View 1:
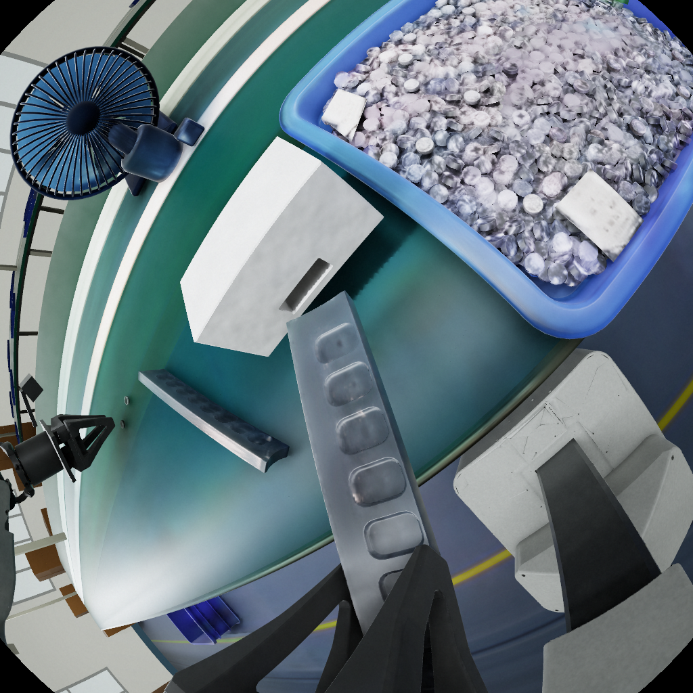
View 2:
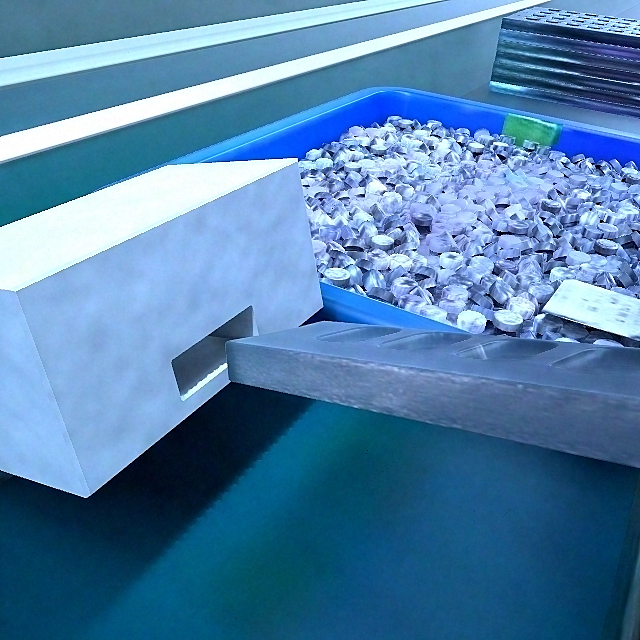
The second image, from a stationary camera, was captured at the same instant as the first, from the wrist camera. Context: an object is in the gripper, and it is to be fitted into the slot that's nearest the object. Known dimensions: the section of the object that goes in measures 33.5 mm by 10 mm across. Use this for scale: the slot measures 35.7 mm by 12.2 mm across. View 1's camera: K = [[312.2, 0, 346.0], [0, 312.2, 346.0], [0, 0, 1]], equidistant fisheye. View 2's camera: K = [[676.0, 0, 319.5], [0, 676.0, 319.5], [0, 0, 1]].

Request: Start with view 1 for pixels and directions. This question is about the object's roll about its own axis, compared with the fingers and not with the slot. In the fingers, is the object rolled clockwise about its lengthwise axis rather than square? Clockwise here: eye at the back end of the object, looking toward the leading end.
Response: Yes
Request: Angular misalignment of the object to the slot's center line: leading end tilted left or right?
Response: Right
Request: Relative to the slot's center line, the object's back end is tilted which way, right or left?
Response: Left
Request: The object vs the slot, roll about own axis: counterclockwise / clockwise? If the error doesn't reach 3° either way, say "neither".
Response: Clockwise
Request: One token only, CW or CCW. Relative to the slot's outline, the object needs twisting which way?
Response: CCW
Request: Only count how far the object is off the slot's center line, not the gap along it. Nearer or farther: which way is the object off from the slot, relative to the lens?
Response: Nearer
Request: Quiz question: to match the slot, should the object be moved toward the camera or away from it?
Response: Away from it
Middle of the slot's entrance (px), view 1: (305, 287)
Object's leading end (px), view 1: (319, 311)
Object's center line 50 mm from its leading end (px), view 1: (345, 405)
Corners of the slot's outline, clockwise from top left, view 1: (318, 257), (333, 265), (294, 314), (278, 309)
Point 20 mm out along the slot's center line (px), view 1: (322, 311)
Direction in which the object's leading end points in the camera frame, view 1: [-0.25, -0.81, 0.53]
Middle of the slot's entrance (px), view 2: (219, 350)
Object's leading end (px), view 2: (278, 349)
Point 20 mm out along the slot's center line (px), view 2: (277, 358)
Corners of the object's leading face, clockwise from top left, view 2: (224, 341), (324, 320), (326, 355), (227, 381)
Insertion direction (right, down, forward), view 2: [-0.85, -0.08, 0.52]
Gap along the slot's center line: 21 mm
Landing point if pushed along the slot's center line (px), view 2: (216, 341)
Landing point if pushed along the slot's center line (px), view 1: (301, 286)
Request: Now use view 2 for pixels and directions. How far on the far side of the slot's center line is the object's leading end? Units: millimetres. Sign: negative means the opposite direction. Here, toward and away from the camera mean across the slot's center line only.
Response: -2
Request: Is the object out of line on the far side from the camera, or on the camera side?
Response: On the camera side, 2 mm.
